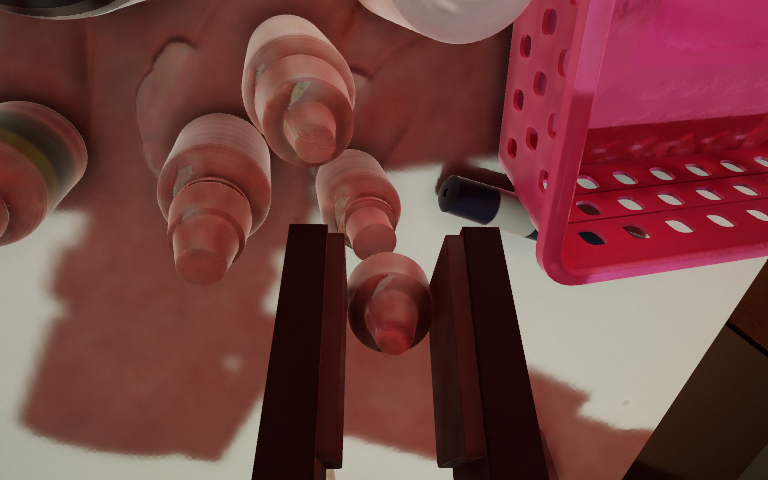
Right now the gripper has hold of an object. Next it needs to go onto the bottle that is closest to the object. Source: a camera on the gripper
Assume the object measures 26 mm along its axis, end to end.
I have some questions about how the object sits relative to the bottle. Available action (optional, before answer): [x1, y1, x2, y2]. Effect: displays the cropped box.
[270, 140, 600, 470]
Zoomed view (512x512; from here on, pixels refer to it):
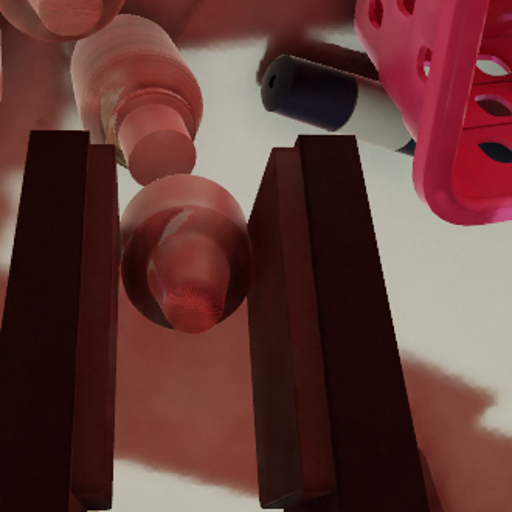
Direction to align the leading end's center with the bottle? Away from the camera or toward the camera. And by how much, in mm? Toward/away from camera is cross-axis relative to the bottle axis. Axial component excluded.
4.8 mm away
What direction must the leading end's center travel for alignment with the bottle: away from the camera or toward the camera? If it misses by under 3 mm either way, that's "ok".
away
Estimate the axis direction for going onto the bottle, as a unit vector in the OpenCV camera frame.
[-0.22, -0.49, 0.84]
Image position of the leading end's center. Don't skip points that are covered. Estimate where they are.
(182,235)
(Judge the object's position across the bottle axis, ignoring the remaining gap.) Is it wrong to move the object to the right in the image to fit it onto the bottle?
No
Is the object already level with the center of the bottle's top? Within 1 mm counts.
no
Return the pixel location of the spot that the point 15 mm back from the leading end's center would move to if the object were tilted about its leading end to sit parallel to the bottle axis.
(209,303)
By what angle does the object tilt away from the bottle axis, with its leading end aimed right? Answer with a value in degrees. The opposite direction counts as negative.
4
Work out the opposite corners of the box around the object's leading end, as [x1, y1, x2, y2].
[118, 172, 247, 295]
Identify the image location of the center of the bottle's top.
(162,160)
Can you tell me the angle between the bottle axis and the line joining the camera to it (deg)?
33
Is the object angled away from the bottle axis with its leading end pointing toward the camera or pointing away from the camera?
away
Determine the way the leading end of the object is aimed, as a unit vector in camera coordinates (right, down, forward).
[-0.04, -0.22, 0.98]
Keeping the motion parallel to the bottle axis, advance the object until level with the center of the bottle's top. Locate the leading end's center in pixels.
(146,143)
